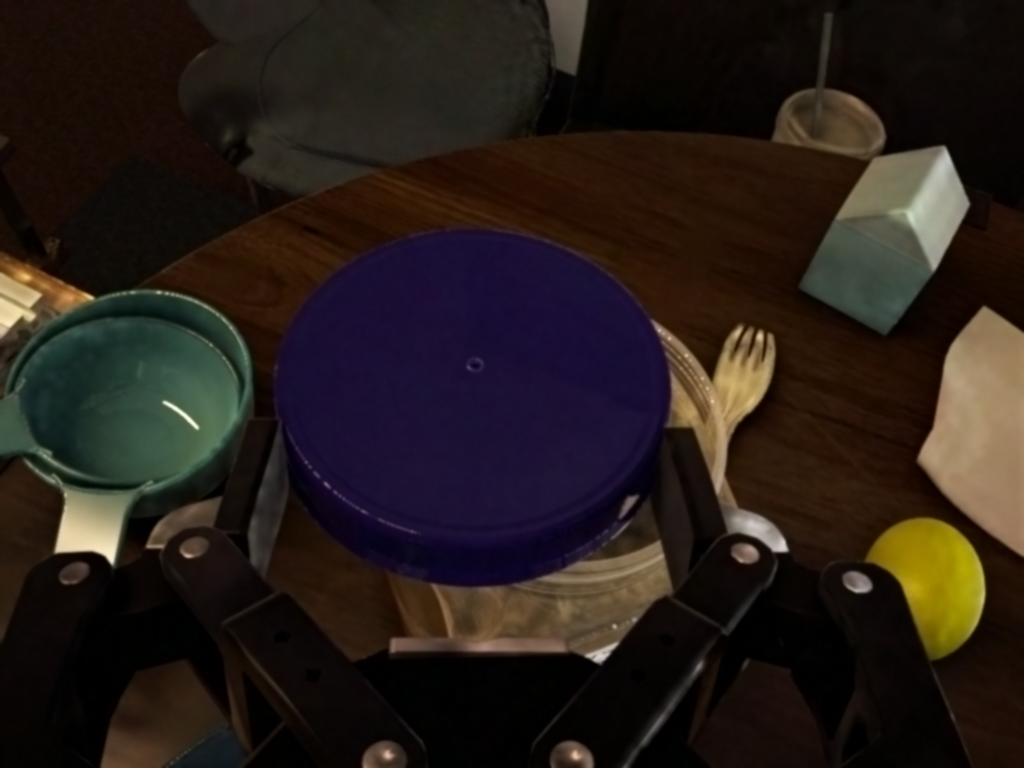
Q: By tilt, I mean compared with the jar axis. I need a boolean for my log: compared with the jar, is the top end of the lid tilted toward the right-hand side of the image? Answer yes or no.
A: no

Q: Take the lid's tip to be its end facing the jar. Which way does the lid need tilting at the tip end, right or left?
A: Left

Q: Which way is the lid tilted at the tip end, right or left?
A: Right

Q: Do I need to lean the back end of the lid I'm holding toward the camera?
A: Yes.

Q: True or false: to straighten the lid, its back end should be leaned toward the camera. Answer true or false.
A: true

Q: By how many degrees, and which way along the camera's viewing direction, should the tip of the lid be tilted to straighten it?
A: 4.8° away from the camera

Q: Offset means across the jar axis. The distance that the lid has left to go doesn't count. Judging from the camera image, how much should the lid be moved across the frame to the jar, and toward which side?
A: 24.4 mm toward the right

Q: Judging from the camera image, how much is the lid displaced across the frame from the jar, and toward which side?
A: 24.4 mm toward the left

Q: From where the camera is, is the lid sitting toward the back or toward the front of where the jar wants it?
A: front
